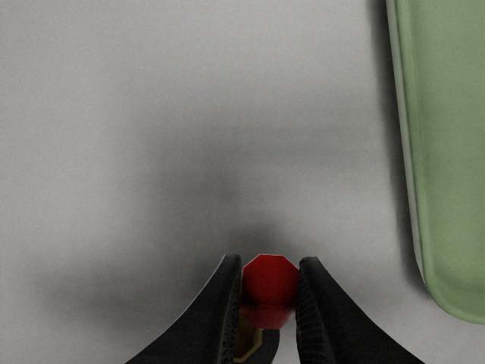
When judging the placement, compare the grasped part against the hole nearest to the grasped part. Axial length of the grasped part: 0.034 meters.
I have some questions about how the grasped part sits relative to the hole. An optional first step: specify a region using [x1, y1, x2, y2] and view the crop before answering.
[170, 194, 340, 364]
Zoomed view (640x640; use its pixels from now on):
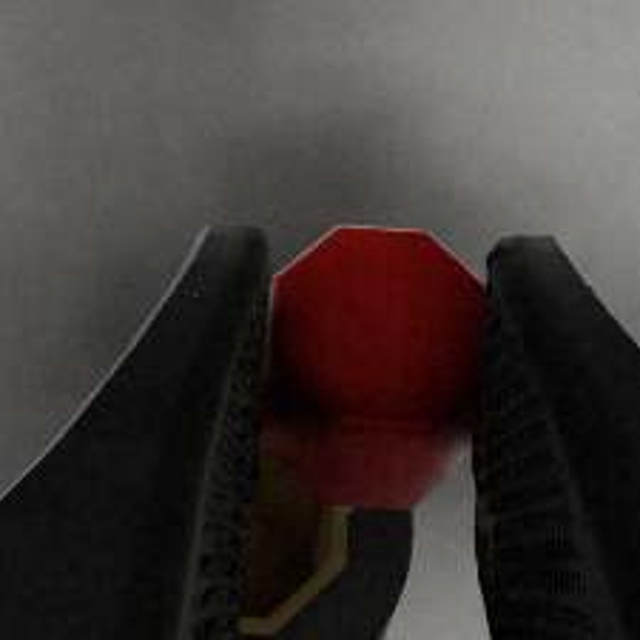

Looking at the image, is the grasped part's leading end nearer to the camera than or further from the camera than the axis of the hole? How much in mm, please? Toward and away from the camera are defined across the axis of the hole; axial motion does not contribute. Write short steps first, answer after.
Leading end at [343, 503], hole at [228, 507]
Gap along the axis ≈ 14.5 mm
Pushed straight in, it lands at [327, 562]
Its miss has a component of 31.6 px nearer to the camera
Scale that way ≈ 10.01 px/mm
Offset = 31.6 / 10.01 = 3.2 mm
So: Nearer, 3.2 mm

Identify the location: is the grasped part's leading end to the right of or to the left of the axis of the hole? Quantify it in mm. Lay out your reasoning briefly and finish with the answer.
Leading end at [343, 503], hole at [228, 507]
Gap along the axis ≈ 14.5 mm
Pushed straight in, it lands at [327, 562]
Its miss has a component of 107.6 px to the right
Scale that way ≈ 10.05 px/mm
Offset = 107.6 / 10.05 = 10.7 mm
So: Right, 10.7 mm

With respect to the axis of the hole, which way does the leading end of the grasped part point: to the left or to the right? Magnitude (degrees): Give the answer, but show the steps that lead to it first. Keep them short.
Leading end at [343, 503]
30 mm back along its center line: [378, 348]
If it were straight, that would be at [385, 345]
The difference has a component of 6.5 px to the left
At about 13.13 px/mm, that's 6.5 / 13.13 = 0.5 mm
Its rear end leans asin(0.5 / 30) = 1° that way, so its leading end points to the right
So: Right, 1°

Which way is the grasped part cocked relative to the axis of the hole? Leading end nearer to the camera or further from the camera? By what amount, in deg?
Further, 1°

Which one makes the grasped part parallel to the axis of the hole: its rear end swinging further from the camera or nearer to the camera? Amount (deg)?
Further, 1°

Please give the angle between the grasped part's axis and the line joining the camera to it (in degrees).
22°

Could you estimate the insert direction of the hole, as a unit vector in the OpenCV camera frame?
[-0.07, 0.67, 0.74]

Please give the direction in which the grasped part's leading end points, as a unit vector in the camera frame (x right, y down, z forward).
[-0.05, 0.67, 0.74]

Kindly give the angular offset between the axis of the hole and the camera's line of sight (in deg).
22°
